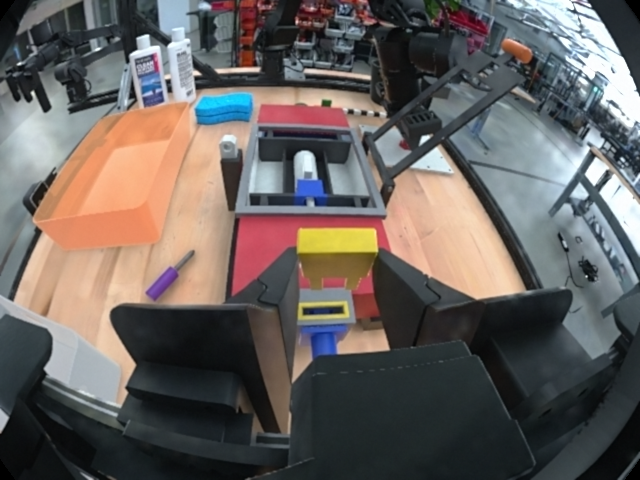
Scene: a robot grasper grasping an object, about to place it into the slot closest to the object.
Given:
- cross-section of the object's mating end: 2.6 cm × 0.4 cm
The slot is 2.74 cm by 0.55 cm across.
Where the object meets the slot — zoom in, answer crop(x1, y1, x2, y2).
crop(250, 180, 430, 360)
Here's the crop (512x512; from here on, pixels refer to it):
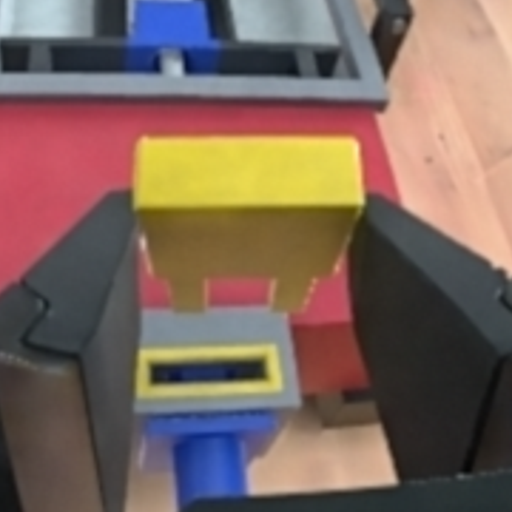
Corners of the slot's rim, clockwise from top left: x=147, y=359, x=266, y=355, x=270, y=380, x=149, y=386
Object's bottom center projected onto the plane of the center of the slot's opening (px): x=218, y=363
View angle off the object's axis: 17°
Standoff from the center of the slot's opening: 28.0 mm
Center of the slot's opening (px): x=208, y=370
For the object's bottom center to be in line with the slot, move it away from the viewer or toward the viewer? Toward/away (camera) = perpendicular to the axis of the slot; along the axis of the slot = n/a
Toward
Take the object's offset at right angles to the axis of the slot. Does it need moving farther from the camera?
No.
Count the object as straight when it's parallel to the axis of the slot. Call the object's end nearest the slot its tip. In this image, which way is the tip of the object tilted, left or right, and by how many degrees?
Right, 5 degrees
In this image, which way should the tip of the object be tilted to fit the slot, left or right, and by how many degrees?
Left, 5 degrees
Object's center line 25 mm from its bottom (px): x=241, y=267
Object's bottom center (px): x=237, y=309
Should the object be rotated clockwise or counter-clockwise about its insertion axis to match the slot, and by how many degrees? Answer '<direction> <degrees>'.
counter-clockwise 5
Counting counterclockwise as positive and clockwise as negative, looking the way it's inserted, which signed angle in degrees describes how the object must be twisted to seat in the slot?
5°
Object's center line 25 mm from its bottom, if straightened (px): x=260, y=245
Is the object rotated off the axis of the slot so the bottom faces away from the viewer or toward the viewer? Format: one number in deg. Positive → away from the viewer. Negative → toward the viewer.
12
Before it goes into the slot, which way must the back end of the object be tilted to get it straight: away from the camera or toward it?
The back end must be tilted 12° away from the camera.
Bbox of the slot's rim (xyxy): [147, 355, 270, 386]
